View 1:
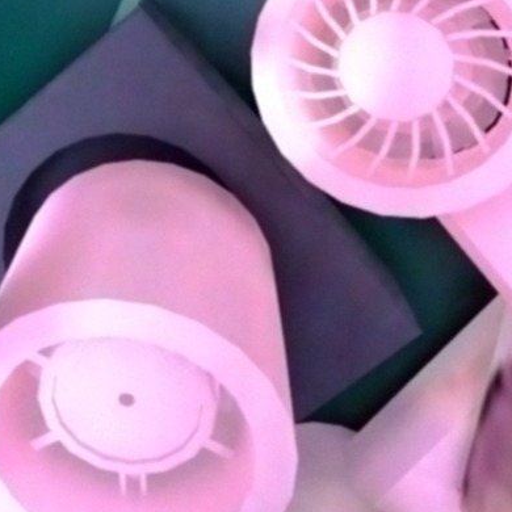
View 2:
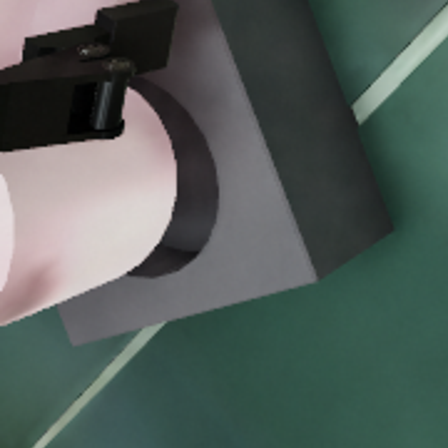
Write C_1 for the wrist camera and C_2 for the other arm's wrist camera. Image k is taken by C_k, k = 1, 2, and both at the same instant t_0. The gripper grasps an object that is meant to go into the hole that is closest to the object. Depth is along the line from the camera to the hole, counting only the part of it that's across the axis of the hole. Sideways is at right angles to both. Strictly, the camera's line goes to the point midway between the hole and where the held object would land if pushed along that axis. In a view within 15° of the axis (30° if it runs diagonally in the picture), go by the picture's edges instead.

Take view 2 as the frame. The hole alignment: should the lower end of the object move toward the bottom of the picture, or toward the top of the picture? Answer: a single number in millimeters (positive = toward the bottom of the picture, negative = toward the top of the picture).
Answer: +4.5
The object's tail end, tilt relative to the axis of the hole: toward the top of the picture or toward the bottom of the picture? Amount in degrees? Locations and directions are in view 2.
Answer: 7 deg up
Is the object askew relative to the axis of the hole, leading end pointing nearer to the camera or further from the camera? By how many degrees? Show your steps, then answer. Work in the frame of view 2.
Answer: Leading end at (82, 178)
20 mm back along its center line: (15, 198)
If it were straight, that would be at (11, 209)
The difference has a component of 7.1 px nearer to the camera
At about 2.83 px/mm, that's 7.1 / 2.83 = 2.5 mm
Its tail end leans asin(2.5 / 20) = 7° that way, so its leading end points further from the camera
Final answer: 7 deg further
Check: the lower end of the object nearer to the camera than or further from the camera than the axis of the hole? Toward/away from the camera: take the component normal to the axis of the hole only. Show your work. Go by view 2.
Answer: View 2: leading end at (82, 178), hole at (127, 175)
View 1: leading end at (146, 274), hole at (125, 256)
Let g be the gap along the axis, d the offset away from view 2's camera, and s the offset downward in view 2
s ≈ -4.5 mm
In view 2 it looks 9.2 mm out along the axis: 0.79 g + 0.61 d = 9.2
In view 1 it looks 2.4 mm out along the axis: 0.44 g - 0.78 d - 0.43 s = 2.4
Solving: g = 8.4 mm, d = 4.2 mm
Final answer: Further
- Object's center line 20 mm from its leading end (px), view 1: (136, 334)
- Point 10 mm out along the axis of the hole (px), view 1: (119, 275)
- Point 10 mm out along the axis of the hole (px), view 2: (94, 190)
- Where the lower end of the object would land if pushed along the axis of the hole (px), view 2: (110, 166)
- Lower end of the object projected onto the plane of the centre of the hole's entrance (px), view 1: (149, 258)
